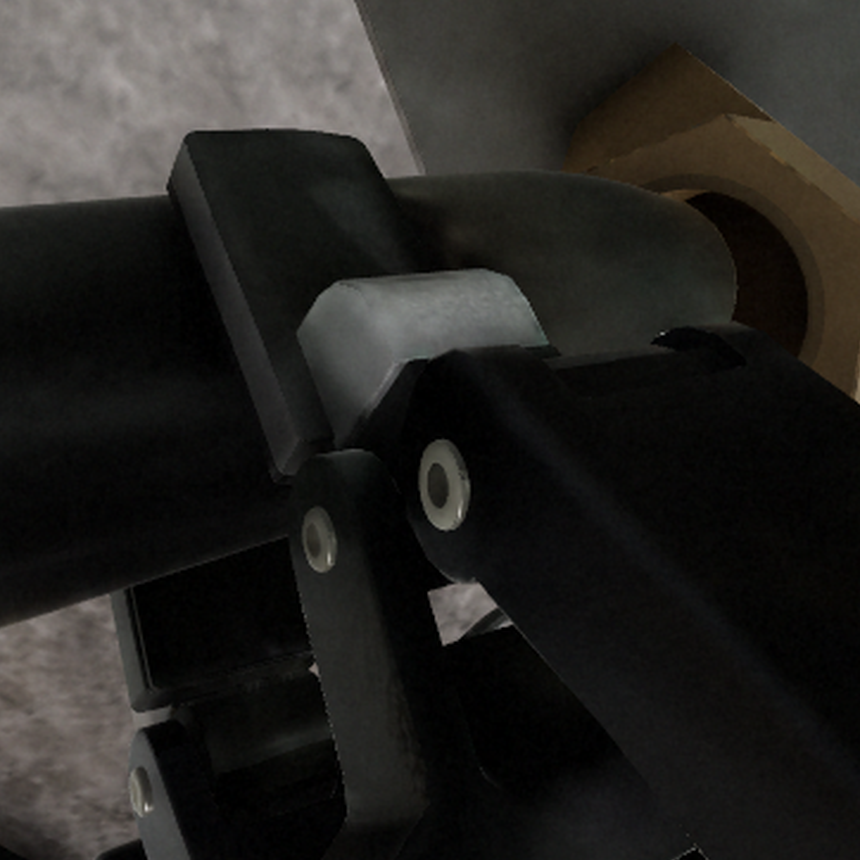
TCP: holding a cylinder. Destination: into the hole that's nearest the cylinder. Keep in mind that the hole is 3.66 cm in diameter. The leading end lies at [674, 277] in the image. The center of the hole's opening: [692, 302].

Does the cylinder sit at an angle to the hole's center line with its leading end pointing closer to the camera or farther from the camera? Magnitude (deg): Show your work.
Leading end at [674, 277]
50 mm back along its center line: [430, 326]
If it were straight, that would be at [536, 308]
The difference has a component of 118.2 px farther from the camera
At about 7.01 px/mm, that's 118.2 / 7.01 = 16.9 mm
Its back end leans asin(16.9 / 50) = 20° that way, so its leading end points closer to the camera
Answer: 20° closer
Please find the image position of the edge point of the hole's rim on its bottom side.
[724, 414]
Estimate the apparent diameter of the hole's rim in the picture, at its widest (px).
230
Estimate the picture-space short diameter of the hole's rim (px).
215
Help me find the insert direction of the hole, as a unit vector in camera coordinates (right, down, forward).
[0.52, 0.00, 0.86]
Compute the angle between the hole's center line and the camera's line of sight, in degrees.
19
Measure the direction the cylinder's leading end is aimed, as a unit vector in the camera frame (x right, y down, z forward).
[0.77, -0.07, 0.64]
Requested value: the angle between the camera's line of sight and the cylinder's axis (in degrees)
39
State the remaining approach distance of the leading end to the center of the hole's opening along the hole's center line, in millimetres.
5.6 mm
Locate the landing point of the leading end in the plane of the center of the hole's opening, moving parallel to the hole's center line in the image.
[686, 275]
